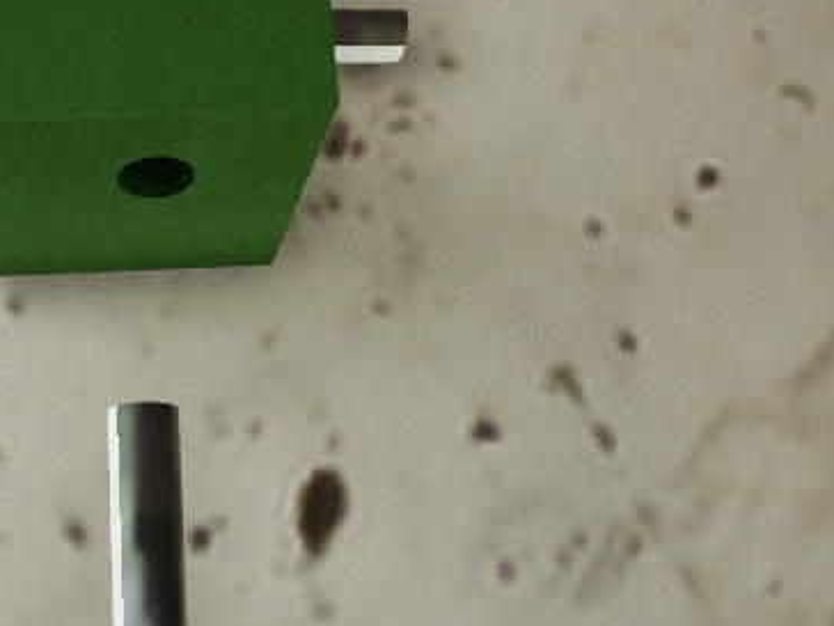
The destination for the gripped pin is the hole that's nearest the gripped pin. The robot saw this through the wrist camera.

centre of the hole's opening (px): (156, 178)
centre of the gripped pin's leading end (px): (143, 410)
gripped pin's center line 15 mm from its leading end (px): (147, 528)
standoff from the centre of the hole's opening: 38.1 mm
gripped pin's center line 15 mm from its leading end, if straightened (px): (149, 528)
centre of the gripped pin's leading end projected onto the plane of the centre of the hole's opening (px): (129, 131)

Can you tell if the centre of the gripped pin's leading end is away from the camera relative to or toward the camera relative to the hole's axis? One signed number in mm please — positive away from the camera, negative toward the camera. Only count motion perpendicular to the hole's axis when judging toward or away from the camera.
-12.4

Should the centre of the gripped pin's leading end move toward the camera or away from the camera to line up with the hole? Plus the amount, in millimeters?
12.4 mm away
